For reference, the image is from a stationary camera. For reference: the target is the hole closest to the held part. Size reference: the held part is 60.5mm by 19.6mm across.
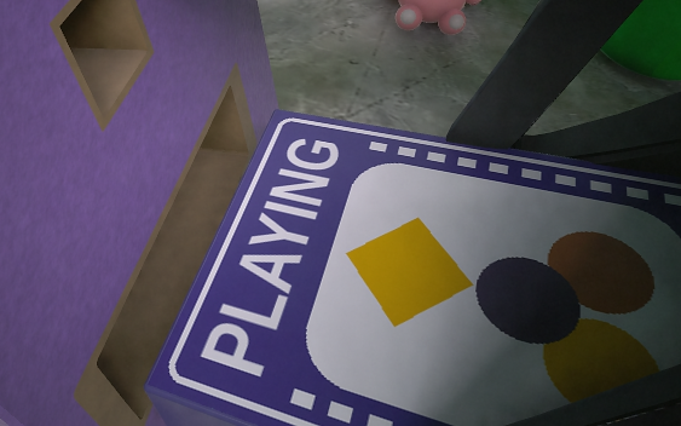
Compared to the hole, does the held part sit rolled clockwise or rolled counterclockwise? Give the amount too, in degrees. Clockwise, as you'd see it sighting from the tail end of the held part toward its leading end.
counterclockwise, 0.3°
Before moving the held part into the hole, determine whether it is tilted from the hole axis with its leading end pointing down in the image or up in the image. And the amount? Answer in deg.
up, 4.9°
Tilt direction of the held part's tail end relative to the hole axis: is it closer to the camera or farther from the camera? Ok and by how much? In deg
farther, 1.8°
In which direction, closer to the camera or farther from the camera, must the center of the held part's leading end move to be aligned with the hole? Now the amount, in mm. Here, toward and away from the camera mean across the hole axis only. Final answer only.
closer, 0.7 mm
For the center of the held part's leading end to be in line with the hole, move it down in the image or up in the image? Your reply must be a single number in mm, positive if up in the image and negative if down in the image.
2.4
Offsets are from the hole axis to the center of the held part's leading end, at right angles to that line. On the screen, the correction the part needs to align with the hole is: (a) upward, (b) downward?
(a) upward
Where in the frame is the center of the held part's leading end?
[226, 253]
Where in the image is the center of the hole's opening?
[190, 234]
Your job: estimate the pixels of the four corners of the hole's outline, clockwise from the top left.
[230, 83], [249, 154], [141, 421], [94, 364]
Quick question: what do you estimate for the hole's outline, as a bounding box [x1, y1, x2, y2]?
[94, 83, 249, 421]
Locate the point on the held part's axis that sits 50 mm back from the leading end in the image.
[519, 331]
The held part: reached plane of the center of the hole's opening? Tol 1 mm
no
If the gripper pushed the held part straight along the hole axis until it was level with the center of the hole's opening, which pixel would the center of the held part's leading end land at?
[190, 247]
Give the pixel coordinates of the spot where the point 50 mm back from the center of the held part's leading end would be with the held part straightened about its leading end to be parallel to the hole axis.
[523, 303]
